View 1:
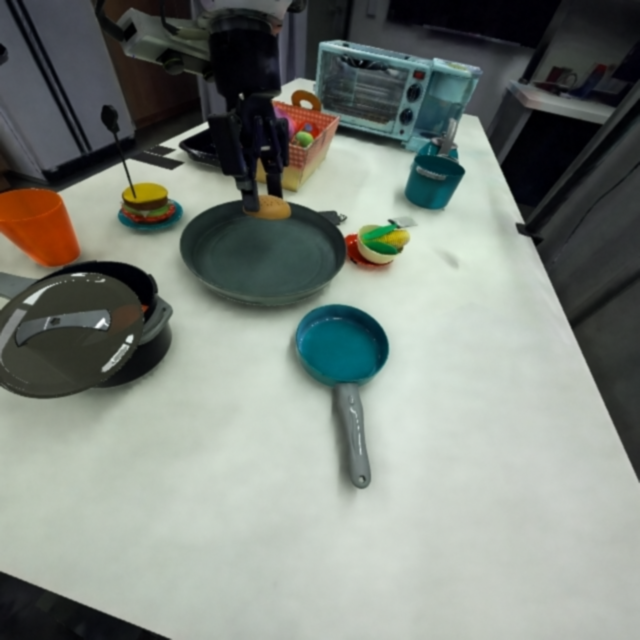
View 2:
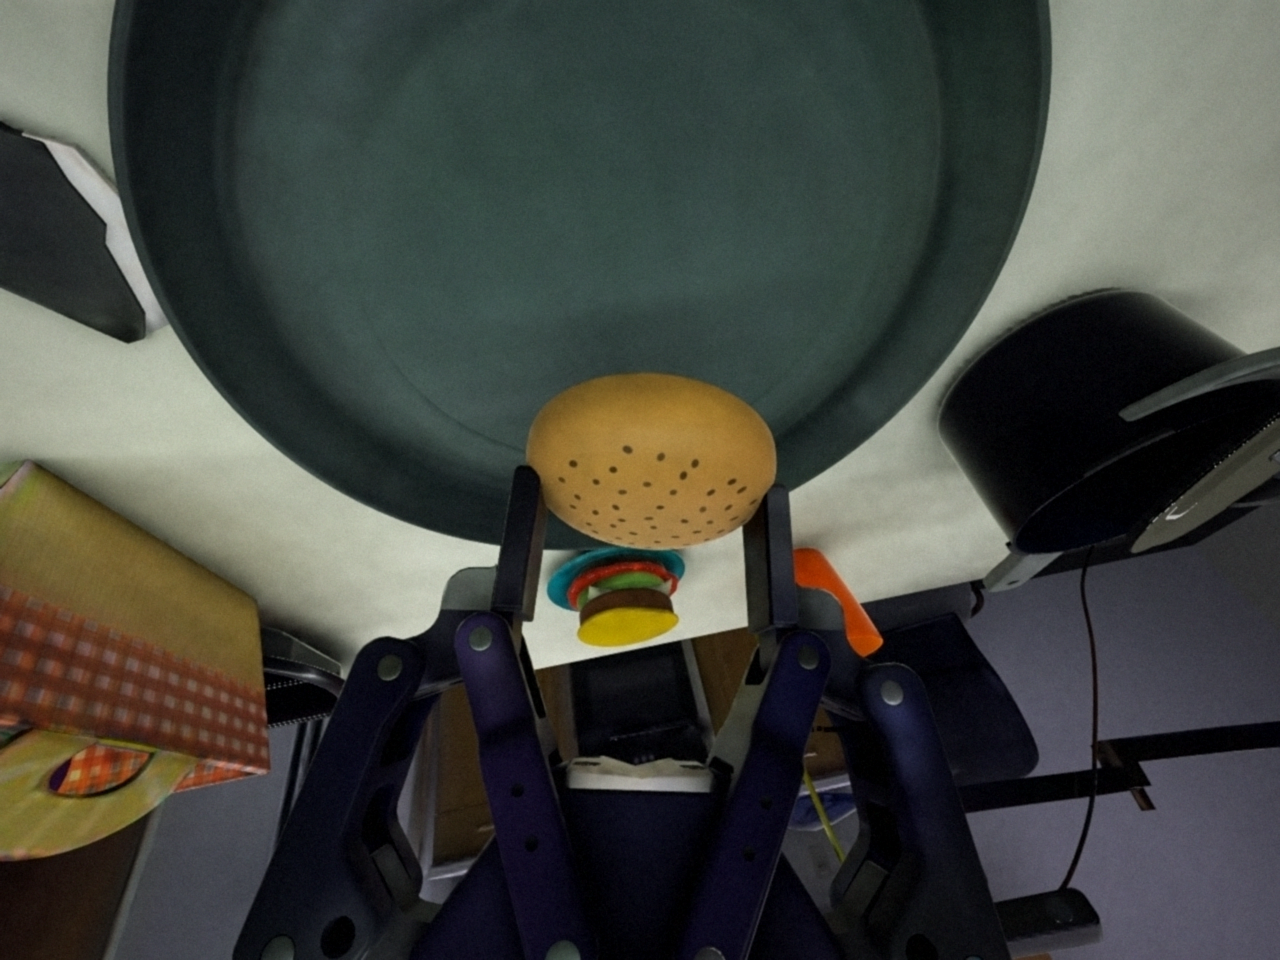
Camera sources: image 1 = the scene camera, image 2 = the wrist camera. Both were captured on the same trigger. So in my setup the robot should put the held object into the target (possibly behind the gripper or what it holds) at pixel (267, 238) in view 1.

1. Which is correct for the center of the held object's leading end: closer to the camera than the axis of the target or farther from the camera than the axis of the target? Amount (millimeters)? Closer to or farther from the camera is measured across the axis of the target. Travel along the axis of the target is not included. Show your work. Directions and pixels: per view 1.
View 1: leading end at [267, 212], target at [267, 238]
View 2: leading end at [651, 456], target at [632, 358]
Let g be the gap along the axis, d the offset away from view 1's camera, and s the offset to the right in view 1
s ≈ -0.3 mm
In view 1 it looks 35.6 mm out along the axis: 0.83 g + 0.56 d = 35.6
In view 2 it looks -1.9 mm across the axis (right is positive): -0.96 d - 0.27 s = -1.9
Solving: g = 41.5 mm, d = 2.1 mm
Answer: Farther, 2.1 mm
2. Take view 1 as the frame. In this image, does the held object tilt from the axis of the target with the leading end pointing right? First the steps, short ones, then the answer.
Leading end at [267, 212]
20 mm back along its center line: [267, 197]
If it were straight, that would be at [266, 199]
The difference has a component of 1.0 px right
At about 0.74 px/mm, that's 1.0 / 0.74 = 1.4 mm
Its tail end leans asin(1.4 / 20) = 4° that way, so its leading end points left
Answer: No
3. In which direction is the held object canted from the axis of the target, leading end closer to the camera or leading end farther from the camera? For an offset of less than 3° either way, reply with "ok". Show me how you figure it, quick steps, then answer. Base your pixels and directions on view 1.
If it were straight, the held object would be seen about 61° from end-on
It's seen about 75° from end-on
Its tail end leans 75 - 61 = 14° farther from the camera, so its leading end points closer to the camera
Answer: Closer
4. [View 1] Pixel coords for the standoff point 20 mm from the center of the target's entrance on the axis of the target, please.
[267, 226]
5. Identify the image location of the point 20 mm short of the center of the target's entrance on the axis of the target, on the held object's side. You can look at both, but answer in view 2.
[643, 400]
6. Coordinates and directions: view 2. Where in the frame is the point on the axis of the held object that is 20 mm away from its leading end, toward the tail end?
[646, 517]
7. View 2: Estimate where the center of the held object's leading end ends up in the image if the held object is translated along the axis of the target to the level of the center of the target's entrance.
[627, 361]
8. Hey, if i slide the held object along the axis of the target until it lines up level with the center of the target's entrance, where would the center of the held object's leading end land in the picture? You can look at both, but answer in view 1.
[267, 237]
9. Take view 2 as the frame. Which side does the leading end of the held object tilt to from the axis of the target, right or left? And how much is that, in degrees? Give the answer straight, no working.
Right, 15°
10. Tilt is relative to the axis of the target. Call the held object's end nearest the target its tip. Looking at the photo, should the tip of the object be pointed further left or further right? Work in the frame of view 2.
It should be pointed further left.
